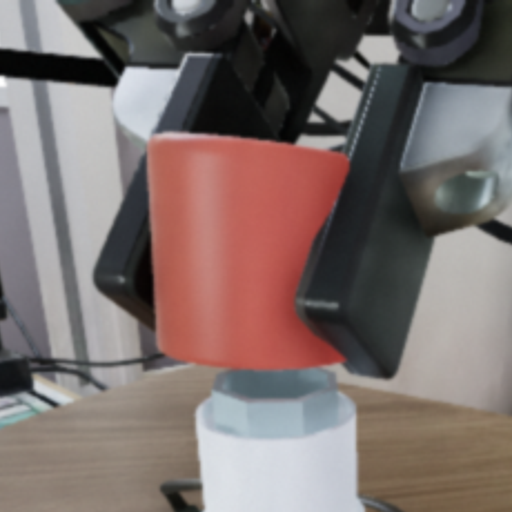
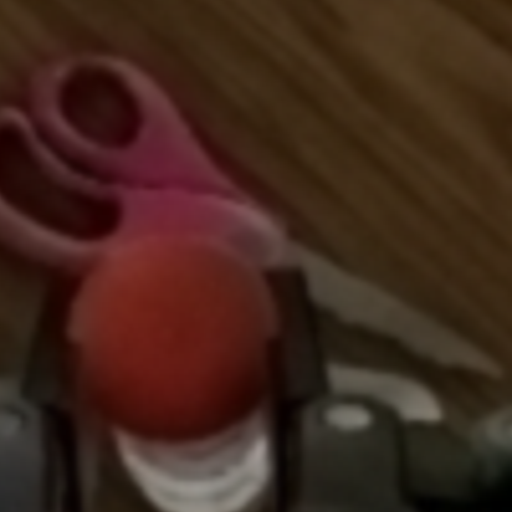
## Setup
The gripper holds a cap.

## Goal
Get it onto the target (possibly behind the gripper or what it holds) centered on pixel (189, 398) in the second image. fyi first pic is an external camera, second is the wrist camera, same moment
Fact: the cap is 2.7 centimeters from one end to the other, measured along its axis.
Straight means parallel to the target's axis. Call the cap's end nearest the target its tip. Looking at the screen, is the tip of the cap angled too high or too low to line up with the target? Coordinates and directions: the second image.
Too high
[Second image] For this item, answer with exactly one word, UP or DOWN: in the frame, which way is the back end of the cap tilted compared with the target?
DOWN
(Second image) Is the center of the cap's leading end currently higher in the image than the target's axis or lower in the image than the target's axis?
Higher
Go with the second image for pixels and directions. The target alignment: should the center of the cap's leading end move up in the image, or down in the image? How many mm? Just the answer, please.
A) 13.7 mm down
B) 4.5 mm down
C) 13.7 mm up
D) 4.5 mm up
B
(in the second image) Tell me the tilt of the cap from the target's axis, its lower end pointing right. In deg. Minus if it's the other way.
-1
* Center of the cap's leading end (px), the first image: [262, 348]
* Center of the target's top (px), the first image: [276, 380]
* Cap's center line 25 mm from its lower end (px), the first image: [259, 159]
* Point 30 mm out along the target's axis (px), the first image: [265, 169]
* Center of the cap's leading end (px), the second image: [180, 359]
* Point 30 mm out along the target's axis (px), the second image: [178, 355]
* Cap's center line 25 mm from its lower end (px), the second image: [174, 336]
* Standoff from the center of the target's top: 6.5 mm
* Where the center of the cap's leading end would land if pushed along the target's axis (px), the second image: [182, 368]
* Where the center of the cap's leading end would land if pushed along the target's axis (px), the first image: [265, 391]
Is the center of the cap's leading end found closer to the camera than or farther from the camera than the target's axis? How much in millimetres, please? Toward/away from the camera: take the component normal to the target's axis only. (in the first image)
Closer, 4.3 mm
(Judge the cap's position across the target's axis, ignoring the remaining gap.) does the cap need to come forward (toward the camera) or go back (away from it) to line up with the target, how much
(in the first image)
back, 4.3 mm
